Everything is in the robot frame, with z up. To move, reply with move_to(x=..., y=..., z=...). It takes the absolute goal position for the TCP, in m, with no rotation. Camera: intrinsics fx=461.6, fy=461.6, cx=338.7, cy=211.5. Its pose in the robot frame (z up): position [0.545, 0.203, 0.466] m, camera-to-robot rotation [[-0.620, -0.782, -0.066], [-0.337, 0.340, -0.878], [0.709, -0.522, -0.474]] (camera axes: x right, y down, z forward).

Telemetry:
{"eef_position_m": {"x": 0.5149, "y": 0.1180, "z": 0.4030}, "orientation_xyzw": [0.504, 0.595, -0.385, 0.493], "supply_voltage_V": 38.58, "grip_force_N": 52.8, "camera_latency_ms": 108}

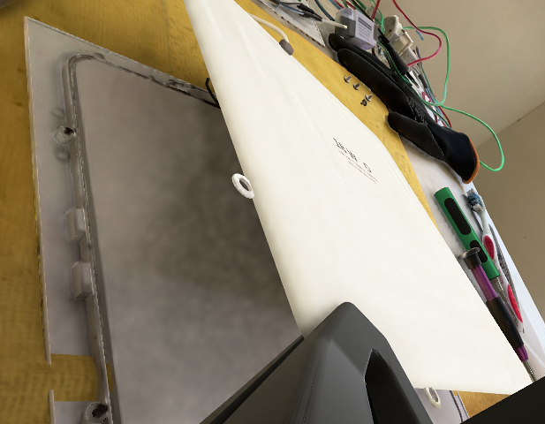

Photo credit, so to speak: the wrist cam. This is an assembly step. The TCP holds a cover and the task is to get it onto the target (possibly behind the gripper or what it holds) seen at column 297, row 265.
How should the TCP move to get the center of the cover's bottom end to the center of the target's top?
move_to(x=0.5061, y=0.1341, z=0.3572)
